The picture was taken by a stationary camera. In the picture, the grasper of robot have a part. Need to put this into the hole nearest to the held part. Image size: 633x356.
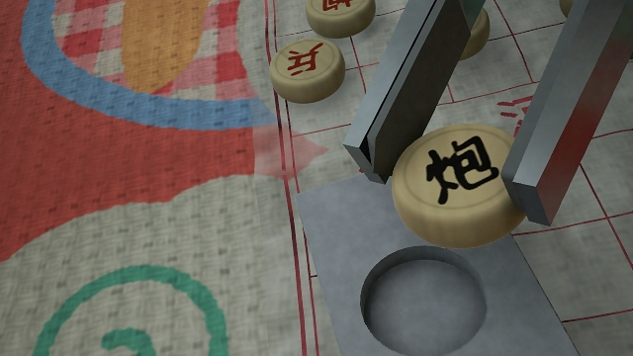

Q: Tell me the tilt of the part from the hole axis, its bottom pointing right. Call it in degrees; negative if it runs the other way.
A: 7

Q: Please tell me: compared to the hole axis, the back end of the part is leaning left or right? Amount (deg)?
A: 7 degrees left

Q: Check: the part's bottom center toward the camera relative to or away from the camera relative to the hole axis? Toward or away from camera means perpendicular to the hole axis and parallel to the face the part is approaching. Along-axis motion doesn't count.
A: Away

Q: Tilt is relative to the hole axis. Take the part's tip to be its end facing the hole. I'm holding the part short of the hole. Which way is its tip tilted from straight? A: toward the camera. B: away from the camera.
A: A
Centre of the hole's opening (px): [422, 298]
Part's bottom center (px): [465, 202]
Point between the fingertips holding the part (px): [443, 179]
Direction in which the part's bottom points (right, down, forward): [0.29, 0.68, 0.67]

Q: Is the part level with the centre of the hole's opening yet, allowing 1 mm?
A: No
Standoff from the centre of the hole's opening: 25.8 mm
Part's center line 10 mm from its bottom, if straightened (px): [465, 171]
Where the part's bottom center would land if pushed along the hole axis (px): [466, 267]
